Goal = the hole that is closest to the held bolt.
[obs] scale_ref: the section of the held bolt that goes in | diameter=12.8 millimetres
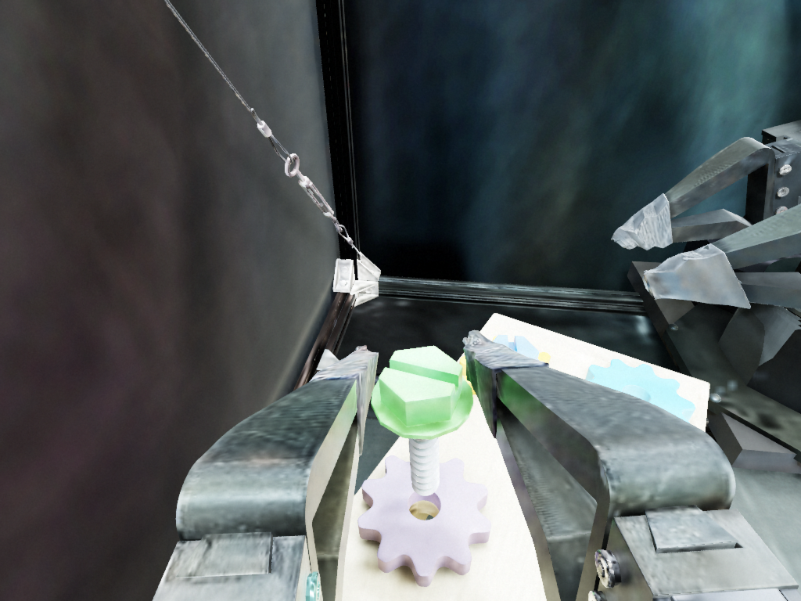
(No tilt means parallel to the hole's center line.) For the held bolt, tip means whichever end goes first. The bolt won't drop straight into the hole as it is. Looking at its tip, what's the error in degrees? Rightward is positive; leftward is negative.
+2°

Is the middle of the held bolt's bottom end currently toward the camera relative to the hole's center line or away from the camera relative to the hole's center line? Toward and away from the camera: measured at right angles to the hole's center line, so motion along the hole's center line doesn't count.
Away

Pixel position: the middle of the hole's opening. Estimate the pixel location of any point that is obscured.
(424, 504)

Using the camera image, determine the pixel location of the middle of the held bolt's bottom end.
(425, 484)

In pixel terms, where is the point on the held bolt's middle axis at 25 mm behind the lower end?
(423, 442)

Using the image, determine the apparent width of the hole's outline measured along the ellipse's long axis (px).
33

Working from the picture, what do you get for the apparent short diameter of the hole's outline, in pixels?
30

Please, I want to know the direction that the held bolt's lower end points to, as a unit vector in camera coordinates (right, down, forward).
[0.05, 0.83, 0.56]

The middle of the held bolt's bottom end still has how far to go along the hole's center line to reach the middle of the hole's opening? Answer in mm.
10.9 mm

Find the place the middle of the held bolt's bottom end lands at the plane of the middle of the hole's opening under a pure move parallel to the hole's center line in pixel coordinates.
(424, 499)
